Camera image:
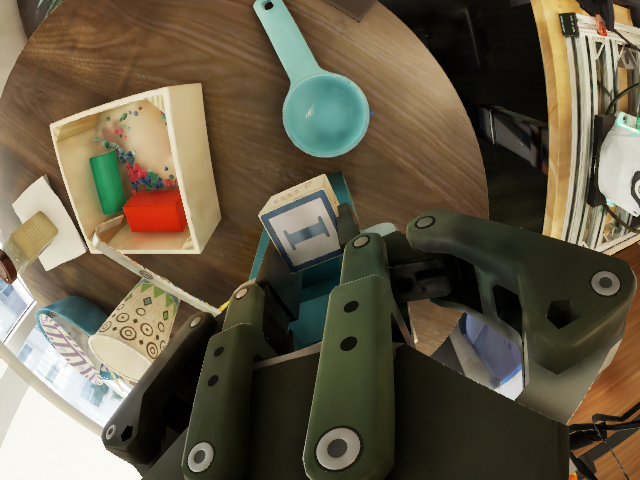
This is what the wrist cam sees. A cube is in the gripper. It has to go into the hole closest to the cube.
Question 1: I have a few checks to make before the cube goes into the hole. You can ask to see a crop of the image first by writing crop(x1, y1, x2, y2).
crop(240, 150, 430, 340)
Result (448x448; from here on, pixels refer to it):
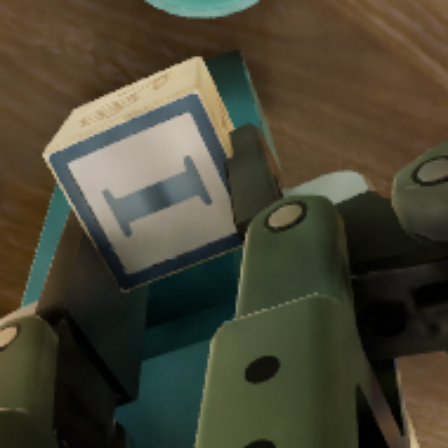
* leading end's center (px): (195, 233)
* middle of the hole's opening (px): (167, 301)
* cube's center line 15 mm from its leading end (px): (163, 166)
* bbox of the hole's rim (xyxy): [96, 235, 242, 375]
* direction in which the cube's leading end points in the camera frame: [0.39, 0.85, 0.35]
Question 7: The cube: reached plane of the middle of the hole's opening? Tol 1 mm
no
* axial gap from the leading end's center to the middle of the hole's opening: 13.2 mm
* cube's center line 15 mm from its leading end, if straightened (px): (165, 170)
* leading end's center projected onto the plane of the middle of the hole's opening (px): (218, 283)
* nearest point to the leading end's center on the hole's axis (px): (142, 253)
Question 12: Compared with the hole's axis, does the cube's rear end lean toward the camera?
no
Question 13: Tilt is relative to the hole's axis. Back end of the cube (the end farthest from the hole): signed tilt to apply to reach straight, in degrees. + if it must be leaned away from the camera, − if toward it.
-9°
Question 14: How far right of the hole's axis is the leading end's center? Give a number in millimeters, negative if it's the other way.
11.0
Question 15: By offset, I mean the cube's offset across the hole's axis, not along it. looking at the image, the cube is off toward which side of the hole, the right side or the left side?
the right side
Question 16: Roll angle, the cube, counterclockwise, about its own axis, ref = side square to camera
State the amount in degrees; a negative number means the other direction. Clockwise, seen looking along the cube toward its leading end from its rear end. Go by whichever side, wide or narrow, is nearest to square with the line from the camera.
-11
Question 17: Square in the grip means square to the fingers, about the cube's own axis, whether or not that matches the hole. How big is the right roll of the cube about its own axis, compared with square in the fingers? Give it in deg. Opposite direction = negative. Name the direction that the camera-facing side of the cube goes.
1
